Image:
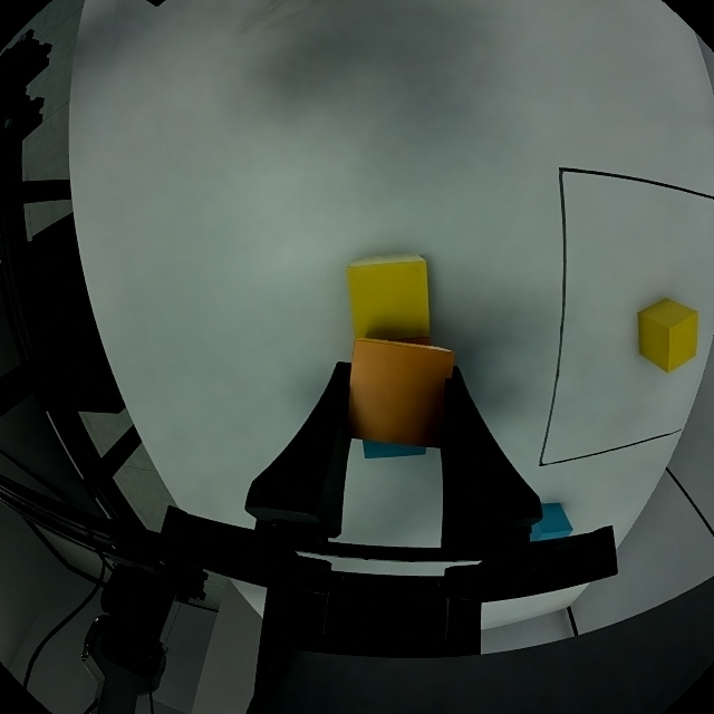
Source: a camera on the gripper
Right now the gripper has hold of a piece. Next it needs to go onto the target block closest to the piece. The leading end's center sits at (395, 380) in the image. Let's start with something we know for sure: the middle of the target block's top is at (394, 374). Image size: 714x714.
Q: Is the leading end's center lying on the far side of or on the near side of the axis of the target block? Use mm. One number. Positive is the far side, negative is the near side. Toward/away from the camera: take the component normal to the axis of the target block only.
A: -2.6
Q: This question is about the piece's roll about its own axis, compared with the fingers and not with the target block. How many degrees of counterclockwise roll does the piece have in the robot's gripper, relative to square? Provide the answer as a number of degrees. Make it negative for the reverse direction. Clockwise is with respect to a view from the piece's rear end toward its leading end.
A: -5.2
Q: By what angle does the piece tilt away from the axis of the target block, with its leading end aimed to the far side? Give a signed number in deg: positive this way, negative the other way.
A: +19.1
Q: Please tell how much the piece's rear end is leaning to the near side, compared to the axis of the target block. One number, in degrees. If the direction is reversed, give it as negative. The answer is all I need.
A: +19.1
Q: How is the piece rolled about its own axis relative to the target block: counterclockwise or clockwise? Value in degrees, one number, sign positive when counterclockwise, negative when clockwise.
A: -11.6
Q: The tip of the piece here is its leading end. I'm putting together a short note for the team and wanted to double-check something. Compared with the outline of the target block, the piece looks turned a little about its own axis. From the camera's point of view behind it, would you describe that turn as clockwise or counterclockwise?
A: Clockwise
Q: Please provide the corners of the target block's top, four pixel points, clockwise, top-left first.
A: (354, 342), (430, 336), (431, 402), (362, 407)
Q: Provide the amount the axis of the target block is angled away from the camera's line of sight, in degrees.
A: 26.8
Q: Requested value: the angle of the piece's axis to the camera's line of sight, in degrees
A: 9.0
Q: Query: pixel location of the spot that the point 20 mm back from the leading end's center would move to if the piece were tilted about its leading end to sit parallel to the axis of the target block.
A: (397, 401)
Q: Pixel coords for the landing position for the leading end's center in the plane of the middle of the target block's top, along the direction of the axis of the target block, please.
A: (394, 369)
